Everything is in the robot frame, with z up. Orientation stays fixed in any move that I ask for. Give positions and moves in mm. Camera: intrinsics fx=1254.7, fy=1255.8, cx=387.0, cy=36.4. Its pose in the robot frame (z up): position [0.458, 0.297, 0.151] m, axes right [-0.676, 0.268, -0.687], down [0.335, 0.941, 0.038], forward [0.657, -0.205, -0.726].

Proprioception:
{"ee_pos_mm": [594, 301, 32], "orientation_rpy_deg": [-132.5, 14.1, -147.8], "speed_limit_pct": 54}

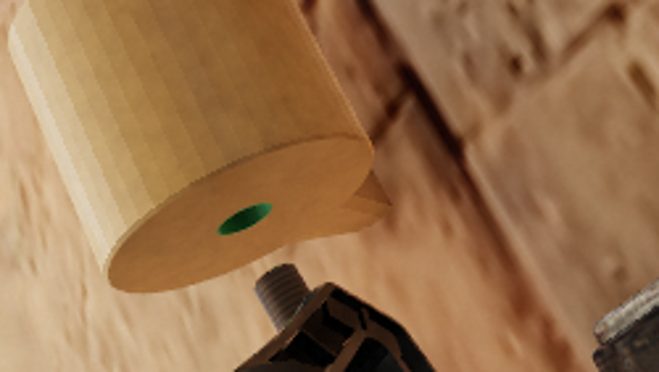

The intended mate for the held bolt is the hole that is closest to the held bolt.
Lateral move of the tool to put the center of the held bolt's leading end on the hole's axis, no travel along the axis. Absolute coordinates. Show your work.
Now at [594, 301, 32]
Move by [-2, -1, 2]
x: 594 - 2 = 592
y: 301 - 1 = 300
z: 32 + 2 = 34
Answer: [592, 300, 34]
